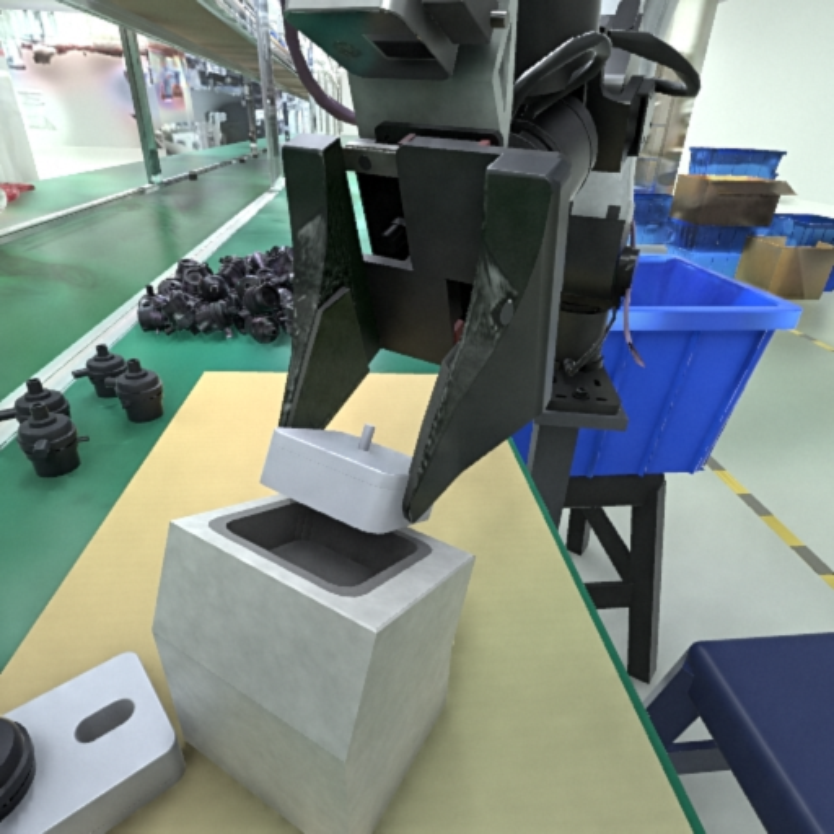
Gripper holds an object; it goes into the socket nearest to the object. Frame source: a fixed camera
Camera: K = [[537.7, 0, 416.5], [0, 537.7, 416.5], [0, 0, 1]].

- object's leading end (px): [348, 500]
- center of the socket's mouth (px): [326, 536]
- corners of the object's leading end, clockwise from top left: [251, 480], [329, 474], [434, 517], [374, 536]
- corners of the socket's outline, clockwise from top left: [216, 524], [312, 497], [424, 546], [347, 592]
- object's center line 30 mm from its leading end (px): [369, 427]
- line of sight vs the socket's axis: 66°
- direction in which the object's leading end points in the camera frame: [-0.28, 0.96, 0.07]
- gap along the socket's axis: 9.6 mm
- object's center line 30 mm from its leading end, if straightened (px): [364, 427]
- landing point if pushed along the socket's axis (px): [343, 522]
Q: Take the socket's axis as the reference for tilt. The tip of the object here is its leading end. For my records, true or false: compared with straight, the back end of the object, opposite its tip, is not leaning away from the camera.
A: False
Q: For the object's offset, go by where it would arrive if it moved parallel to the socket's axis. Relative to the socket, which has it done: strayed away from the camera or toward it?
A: away
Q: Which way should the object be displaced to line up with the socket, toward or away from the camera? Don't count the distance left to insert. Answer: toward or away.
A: toward
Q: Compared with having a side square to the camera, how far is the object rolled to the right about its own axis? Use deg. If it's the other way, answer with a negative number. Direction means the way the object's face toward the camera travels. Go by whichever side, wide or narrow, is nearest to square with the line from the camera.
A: -29
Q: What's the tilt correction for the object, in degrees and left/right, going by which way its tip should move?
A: 4° right
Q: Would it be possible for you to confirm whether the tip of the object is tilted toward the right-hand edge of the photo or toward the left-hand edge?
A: It is tilted toward the left-hand edge.
